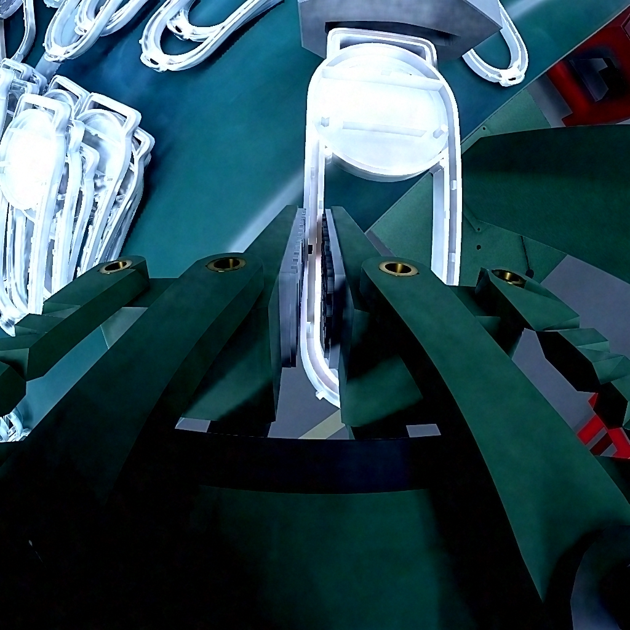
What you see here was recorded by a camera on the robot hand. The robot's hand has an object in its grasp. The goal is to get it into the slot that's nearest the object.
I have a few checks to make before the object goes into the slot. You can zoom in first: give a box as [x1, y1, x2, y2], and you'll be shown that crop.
[240, 0, 590, 350]
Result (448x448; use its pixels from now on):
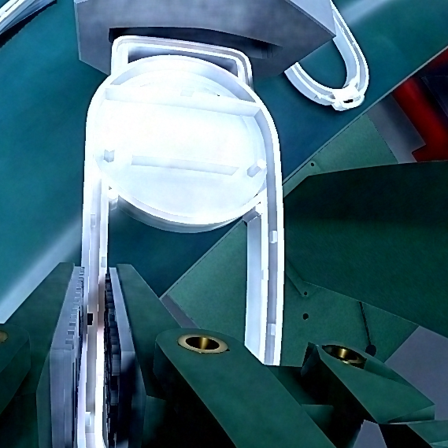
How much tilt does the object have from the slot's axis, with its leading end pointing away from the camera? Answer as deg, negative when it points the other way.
14
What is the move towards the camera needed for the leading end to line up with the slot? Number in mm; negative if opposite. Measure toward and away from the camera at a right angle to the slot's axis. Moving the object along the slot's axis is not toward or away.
-2.8
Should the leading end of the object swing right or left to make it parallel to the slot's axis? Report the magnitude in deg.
0 degrees
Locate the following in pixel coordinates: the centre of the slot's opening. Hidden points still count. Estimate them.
(197, 39)
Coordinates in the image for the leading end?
(179, 48)
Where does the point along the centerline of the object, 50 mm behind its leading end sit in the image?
(184, 164)
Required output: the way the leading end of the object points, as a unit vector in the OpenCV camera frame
[0.03, -0.98, -0.19]
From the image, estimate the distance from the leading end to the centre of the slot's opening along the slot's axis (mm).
5.6 mm
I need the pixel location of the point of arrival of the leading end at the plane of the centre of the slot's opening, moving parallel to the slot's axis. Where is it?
(179, 36)
